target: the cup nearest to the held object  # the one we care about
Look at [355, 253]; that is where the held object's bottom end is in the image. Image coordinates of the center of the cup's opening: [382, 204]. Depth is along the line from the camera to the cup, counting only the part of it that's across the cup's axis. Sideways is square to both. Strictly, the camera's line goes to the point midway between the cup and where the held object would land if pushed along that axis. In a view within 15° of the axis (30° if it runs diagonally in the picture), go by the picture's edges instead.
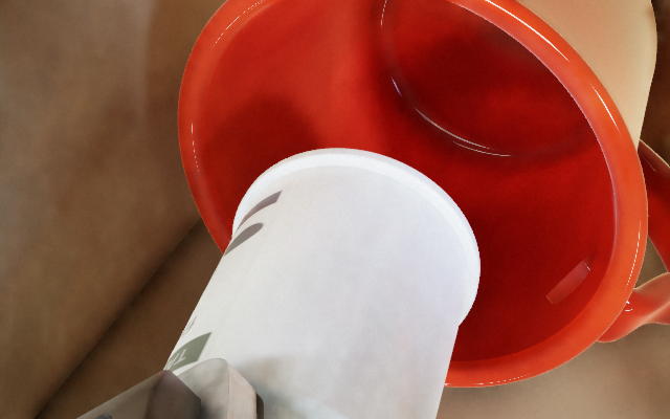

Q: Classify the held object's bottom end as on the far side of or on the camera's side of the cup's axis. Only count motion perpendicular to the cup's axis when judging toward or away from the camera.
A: Far side

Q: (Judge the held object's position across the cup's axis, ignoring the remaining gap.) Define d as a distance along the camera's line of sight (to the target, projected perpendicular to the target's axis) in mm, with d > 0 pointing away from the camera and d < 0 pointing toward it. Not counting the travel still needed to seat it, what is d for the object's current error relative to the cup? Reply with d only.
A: 8.2

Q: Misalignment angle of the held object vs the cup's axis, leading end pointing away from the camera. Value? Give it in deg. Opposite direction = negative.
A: 7

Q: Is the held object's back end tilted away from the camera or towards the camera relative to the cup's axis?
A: Towards

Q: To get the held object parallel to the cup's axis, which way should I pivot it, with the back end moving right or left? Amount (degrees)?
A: Left, 9°

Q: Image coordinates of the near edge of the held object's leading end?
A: [417, 165]

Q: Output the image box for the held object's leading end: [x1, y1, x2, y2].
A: [239, 144, 480, 345]

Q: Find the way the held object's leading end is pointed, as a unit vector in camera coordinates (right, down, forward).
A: [0.25, -0.54, 0.80]

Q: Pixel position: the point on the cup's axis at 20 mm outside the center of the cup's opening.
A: [334, 269]

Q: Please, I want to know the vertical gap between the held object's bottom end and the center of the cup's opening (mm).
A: 5.9 mm

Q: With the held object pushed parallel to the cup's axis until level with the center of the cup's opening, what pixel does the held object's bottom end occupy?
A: [368, 235]

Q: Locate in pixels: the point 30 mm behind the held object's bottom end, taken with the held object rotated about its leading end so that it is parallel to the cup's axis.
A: [276, 363]
